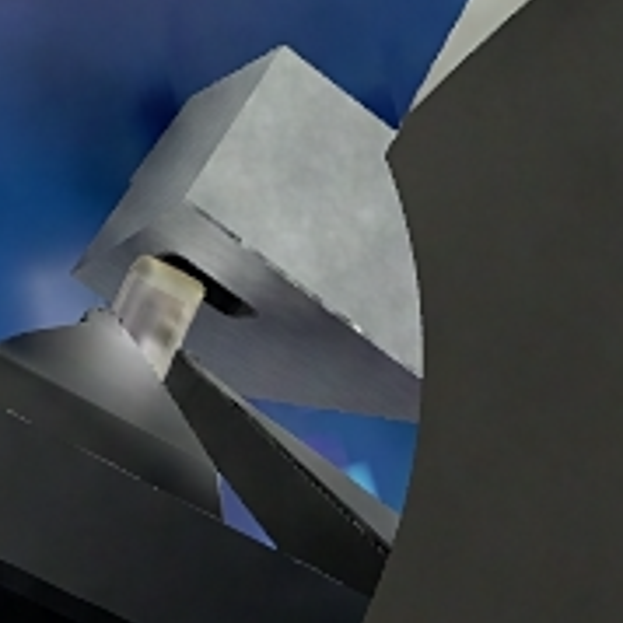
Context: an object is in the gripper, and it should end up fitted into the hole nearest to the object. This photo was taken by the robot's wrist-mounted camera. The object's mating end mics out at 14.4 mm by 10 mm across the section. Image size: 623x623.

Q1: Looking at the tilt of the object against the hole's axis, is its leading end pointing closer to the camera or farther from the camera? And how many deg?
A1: 1 degree closer
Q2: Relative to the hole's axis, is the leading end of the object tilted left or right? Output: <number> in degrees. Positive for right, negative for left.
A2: -7
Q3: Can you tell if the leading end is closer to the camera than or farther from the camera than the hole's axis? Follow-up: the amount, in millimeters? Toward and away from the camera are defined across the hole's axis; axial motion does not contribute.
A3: Can't tell exactly from this view: probably between 3 mm closer and 8 mm farther. I'd look again from closer, or from another side.
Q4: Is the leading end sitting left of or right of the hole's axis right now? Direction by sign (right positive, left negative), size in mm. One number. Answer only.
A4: -7
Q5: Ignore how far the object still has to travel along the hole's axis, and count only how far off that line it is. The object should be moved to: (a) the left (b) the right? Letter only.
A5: b
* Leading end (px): (171, 270)
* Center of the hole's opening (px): (202, 286)
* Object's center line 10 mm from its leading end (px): (148, 318)
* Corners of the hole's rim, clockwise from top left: (151, 261), (175, 251), (260, 313), (227, 317)
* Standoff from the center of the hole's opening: 1 mm
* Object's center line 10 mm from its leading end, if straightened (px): (142, 315)
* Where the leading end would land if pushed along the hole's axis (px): (173, 266)
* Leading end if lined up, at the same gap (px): (200, 291)
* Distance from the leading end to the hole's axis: 7 mm
